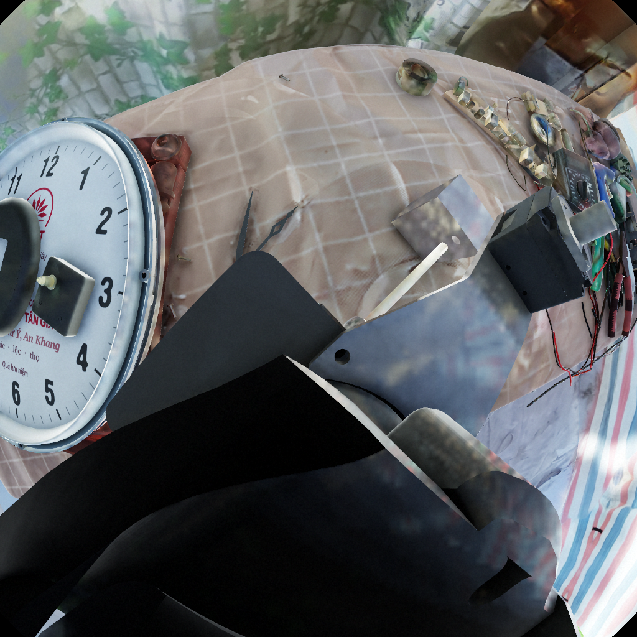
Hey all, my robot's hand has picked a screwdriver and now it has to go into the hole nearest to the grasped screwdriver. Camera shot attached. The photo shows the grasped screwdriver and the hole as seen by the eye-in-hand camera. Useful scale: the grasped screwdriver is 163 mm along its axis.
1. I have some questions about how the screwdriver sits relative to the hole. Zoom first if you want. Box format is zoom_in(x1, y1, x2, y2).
zoom_in(390, 190, 490, 290)
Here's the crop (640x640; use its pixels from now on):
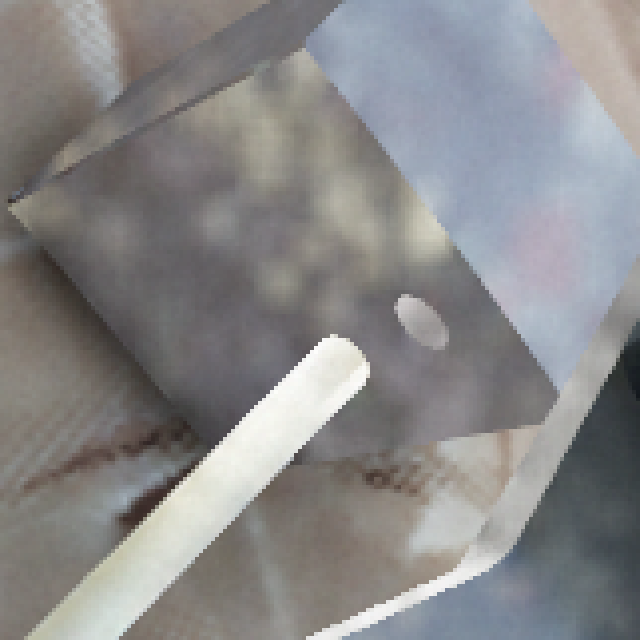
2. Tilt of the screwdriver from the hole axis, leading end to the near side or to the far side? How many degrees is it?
Far side, 7°
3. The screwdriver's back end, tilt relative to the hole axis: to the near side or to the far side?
Near side
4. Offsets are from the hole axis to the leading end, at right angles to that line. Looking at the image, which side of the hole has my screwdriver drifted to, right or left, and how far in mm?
Left, 4 mm
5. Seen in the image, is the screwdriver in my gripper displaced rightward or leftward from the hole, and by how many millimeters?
Leftward, 4 mm
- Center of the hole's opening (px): x=421, y=322
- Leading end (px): x=344, y=359
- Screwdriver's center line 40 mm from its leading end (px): x=134, y=594
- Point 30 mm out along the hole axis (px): x=265, y=497
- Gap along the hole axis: 11 mm
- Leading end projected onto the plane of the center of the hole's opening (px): x=398, y=299
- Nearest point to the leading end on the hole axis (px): x=368, y=382
